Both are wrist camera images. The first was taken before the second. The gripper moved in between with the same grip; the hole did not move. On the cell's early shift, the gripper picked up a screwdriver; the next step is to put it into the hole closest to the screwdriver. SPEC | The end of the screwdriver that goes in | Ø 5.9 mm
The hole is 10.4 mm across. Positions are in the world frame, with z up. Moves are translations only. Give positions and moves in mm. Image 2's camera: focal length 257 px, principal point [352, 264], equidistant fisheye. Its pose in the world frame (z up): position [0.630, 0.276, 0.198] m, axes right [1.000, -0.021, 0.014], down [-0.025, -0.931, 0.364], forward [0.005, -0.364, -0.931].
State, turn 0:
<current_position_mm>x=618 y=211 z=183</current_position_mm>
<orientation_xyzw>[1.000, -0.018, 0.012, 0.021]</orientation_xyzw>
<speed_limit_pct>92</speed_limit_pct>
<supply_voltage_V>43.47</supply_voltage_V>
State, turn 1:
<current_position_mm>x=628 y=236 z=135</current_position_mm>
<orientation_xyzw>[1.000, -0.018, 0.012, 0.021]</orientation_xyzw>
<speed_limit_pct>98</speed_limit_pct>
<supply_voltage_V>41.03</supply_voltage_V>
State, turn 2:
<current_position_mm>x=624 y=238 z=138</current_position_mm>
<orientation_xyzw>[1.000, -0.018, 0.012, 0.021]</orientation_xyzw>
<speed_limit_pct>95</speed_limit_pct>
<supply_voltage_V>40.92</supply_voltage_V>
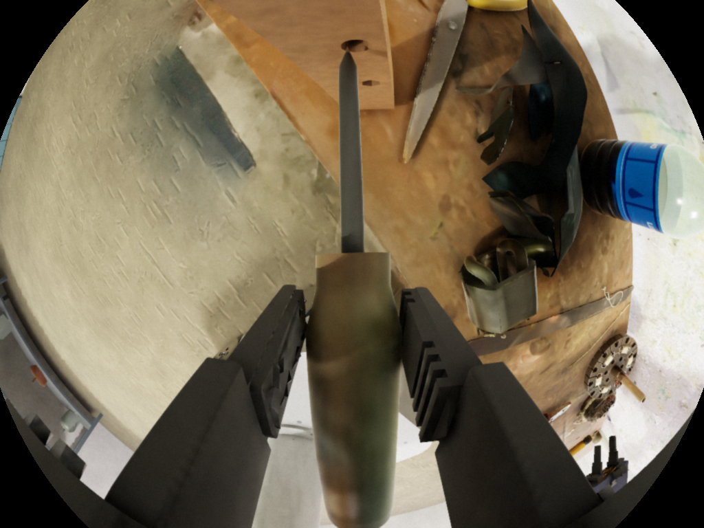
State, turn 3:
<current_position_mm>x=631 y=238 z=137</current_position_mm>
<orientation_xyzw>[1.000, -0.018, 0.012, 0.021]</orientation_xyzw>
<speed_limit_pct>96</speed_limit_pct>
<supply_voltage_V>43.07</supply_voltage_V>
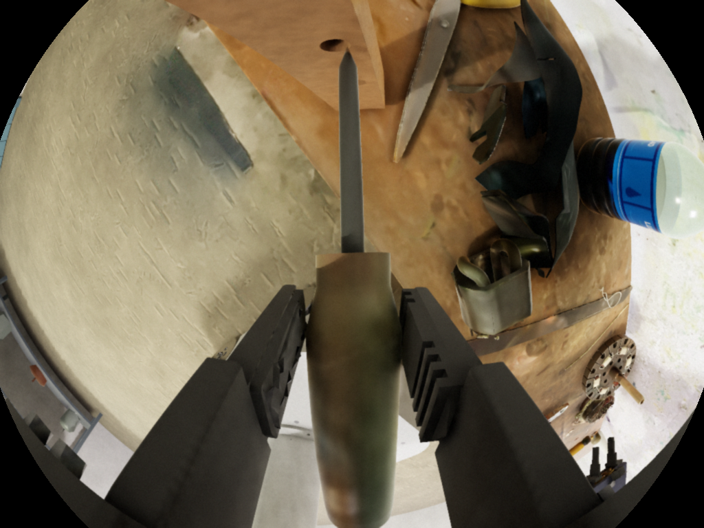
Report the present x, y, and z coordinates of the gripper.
x=631 y=238 z=137
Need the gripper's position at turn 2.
x=624 y=238 z=138
